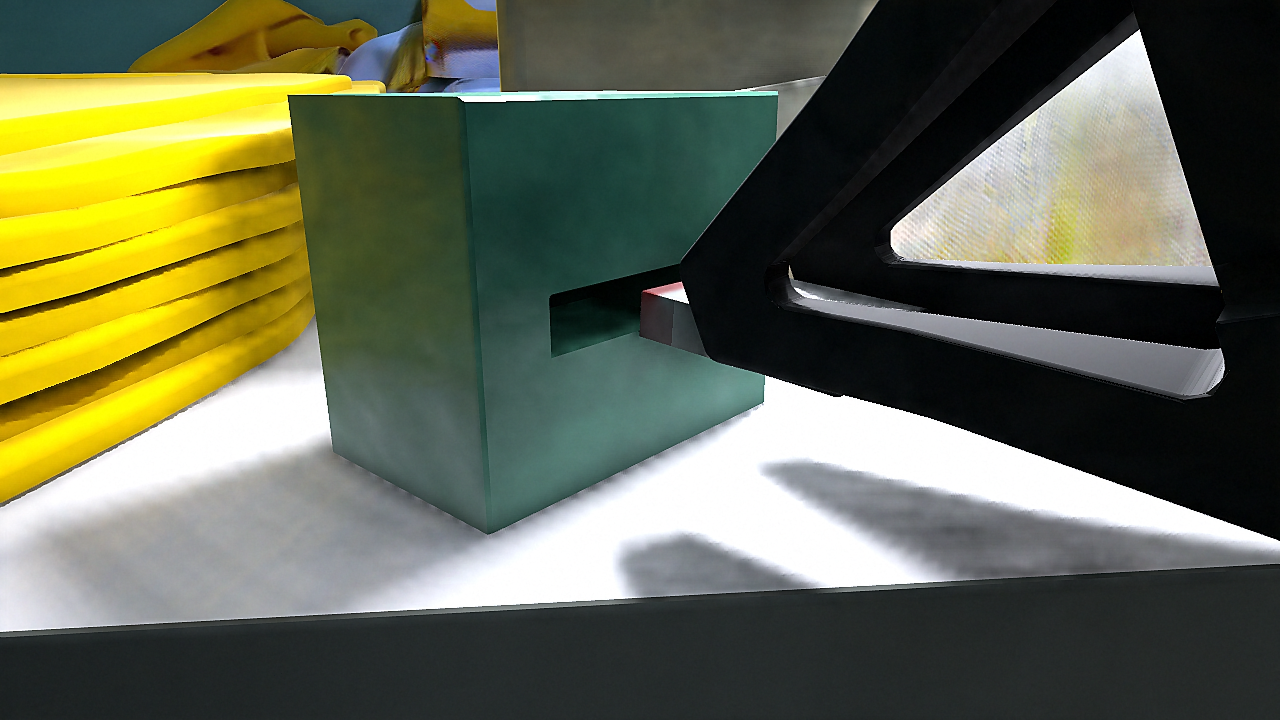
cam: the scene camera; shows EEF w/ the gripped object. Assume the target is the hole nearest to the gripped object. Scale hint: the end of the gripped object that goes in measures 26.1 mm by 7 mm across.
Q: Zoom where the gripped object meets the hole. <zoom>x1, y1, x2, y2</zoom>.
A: <zoom>500, 20, 920, 440</zoom>
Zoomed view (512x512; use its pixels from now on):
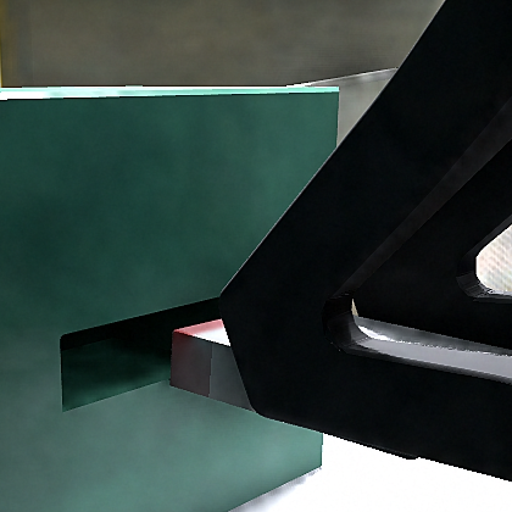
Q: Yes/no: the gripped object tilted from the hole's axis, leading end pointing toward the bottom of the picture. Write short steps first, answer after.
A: Leading end at [234, 340]
10 mm back along its center line: [298, 357]
If it were straight, that would be at [298, 353]
The difference has a component of 4.2 px toward the bottom of the picture
At about 8.13 px/mm, that's 4.2 / 8.13 = 0.5 mm
Its tail end leans asin(0.5 / 10) = 3° that way, so its leading end points toward the top of the picture
=> No
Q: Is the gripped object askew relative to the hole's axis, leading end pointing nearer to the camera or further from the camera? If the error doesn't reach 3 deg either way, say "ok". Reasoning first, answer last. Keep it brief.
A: If it were straight, the gripped object would be seen about 53° from end-on
It's seen about 54° from end-on
Its tail end leans 54 - 53 = 1° further from the camera, so its leading end points nearer to the camera
=> ok
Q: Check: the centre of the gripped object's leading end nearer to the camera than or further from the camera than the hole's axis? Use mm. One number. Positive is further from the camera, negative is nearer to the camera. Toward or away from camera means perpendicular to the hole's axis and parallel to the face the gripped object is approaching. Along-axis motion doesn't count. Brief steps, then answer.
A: Leading end at [234, 340], hole at [148, 349]
Gap along the axis ≈ 0.5 mm
Pushed straight in, it lands at [231, 339]
Its miss has a component of 79.3 px further from the camera
Scale that way ≈ 5.08 px/mm
Offset = 79.3 / 5.08 = 15.6 mm
=> 15.6
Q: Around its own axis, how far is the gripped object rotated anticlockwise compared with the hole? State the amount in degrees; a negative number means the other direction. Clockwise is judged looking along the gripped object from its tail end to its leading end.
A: -1
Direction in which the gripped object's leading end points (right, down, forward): [-0.75, -0.26, 0.61]
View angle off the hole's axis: 49 deg
